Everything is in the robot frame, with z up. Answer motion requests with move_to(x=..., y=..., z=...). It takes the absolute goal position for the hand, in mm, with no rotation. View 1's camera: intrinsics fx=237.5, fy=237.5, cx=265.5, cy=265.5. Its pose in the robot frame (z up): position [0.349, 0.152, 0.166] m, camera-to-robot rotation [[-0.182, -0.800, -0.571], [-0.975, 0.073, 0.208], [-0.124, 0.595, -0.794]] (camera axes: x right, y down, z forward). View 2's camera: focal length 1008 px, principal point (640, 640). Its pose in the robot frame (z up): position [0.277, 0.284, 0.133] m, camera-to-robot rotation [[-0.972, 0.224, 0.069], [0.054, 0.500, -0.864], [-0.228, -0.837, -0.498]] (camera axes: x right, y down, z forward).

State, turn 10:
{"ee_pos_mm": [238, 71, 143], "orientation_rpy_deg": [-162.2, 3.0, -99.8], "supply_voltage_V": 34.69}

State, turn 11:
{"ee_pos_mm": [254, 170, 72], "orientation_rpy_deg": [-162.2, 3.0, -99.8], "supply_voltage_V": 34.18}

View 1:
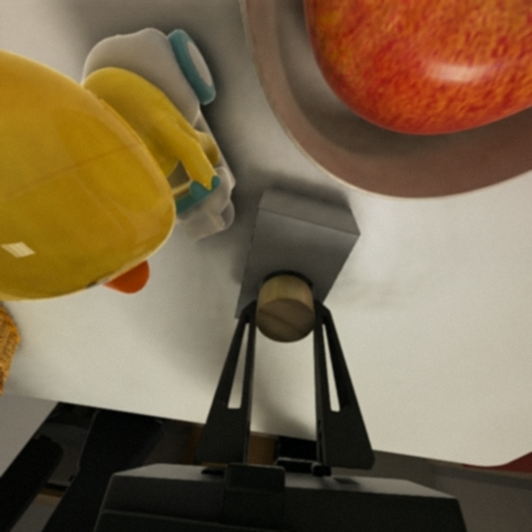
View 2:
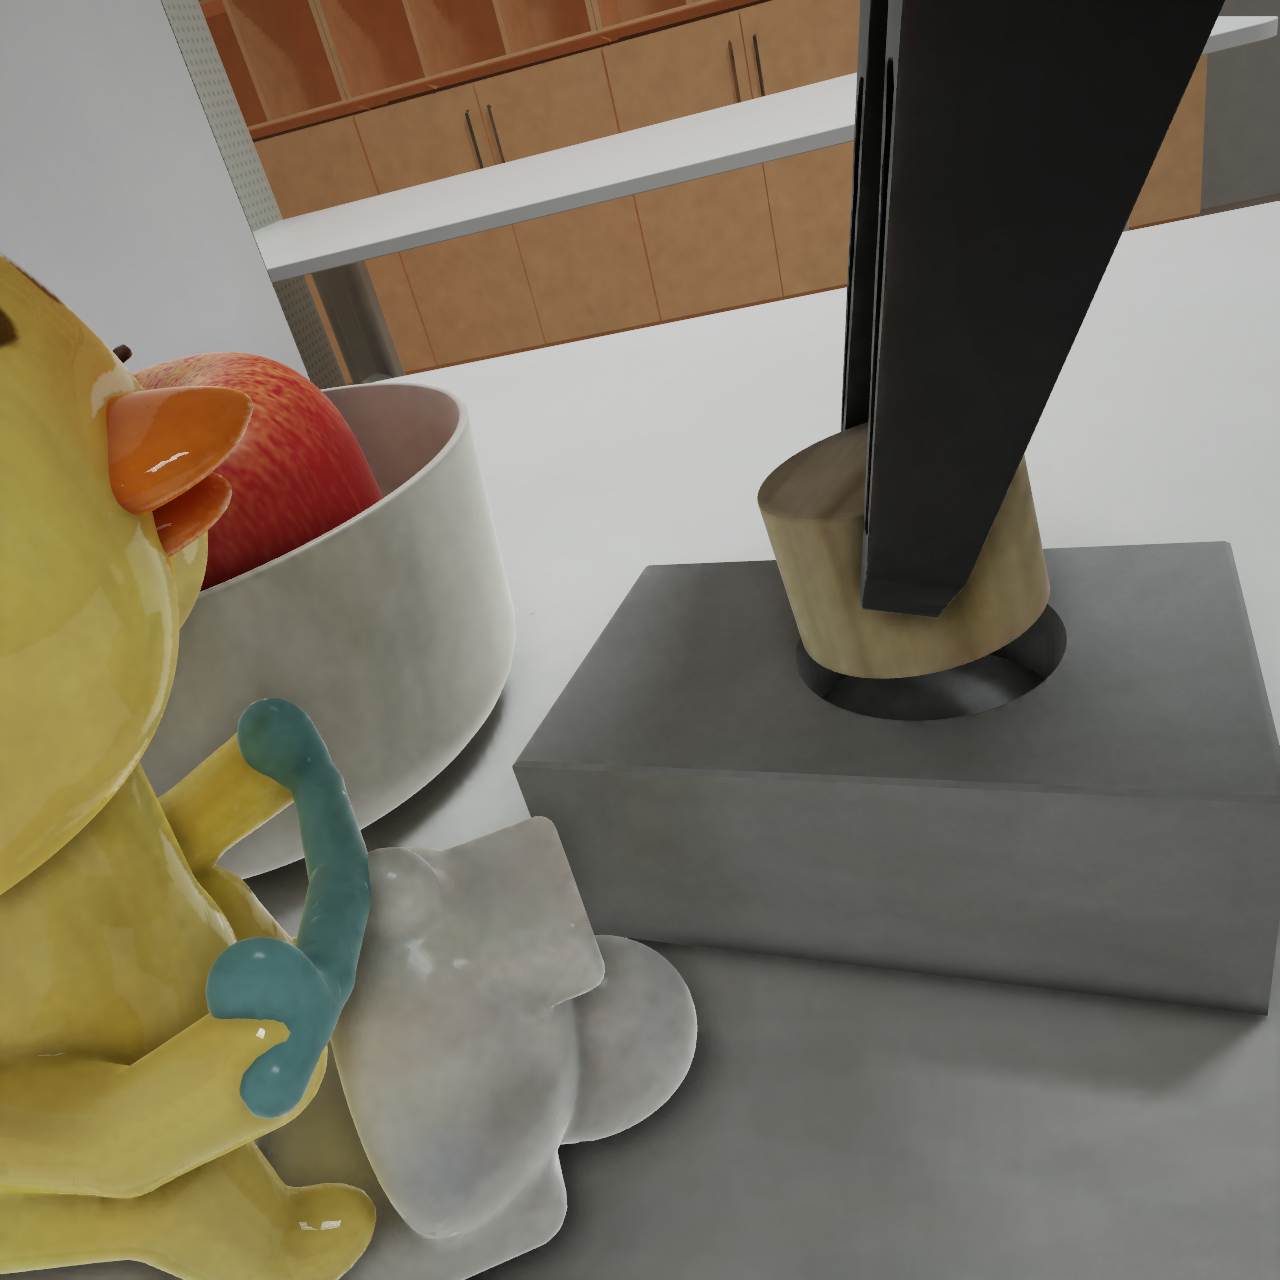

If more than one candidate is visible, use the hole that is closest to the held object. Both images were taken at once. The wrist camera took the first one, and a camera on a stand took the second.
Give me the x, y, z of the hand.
[254, 170, 72]
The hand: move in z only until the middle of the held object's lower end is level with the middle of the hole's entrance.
move_to(x=254, y=170, z=67)
